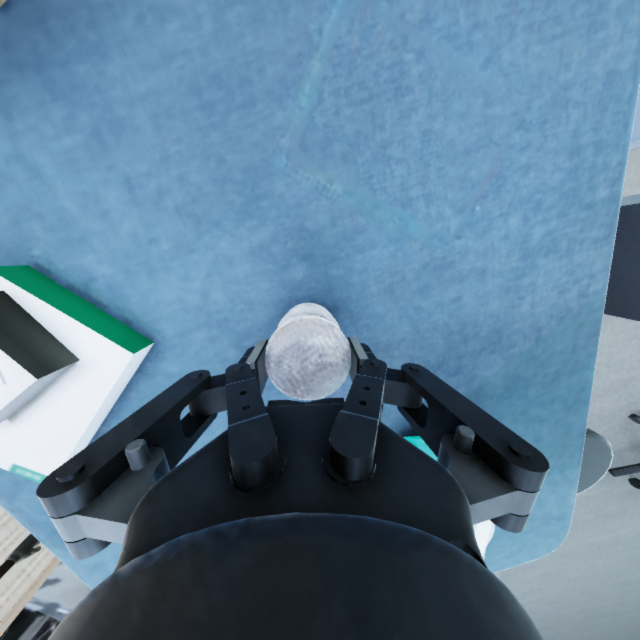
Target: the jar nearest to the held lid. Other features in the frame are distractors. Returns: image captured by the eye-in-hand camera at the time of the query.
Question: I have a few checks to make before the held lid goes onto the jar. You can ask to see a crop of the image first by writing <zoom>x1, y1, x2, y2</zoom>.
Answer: <zoom>250, 290, 370, 410</zoom>
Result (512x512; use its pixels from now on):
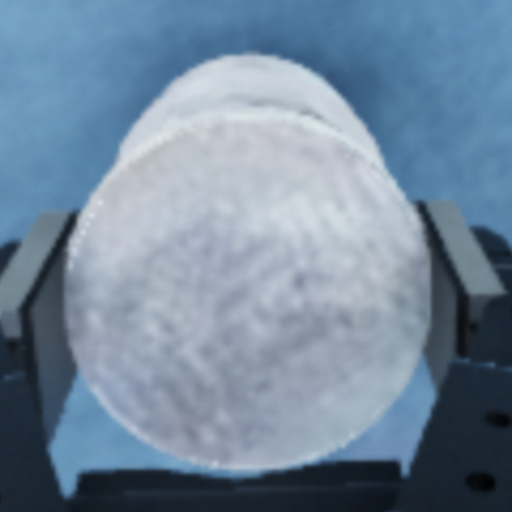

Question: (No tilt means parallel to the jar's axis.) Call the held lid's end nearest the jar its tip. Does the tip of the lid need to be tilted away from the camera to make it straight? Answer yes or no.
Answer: no

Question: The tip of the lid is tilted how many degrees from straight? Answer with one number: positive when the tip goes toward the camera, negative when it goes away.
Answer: -8°

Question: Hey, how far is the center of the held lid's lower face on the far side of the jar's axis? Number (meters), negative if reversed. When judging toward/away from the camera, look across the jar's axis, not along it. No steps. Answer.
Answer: 0.0002

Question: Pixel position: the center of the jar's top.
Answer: (249, 222)

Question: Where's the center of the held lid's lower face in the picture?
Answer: (250, 276)

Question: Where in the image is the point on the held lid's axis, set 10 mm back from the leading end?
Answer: (249, 298)

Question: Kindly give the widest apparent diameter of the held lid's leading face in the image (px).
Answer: 346 px

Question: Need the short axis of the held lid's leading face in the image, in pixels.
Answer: 329 px

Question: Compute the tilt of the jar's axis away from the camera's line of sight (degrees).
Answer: 23°

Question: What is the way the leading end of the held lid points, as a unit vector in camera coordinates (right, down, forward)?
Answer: [-0.04, -0.17, 0.98]

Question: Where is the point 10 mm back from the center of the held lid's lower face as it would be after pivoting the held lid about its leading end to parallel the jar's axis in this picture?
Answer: (249, 306)

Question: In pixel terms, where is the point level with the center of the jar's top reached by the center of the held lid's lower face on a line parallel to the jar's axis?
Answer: (250, 223)
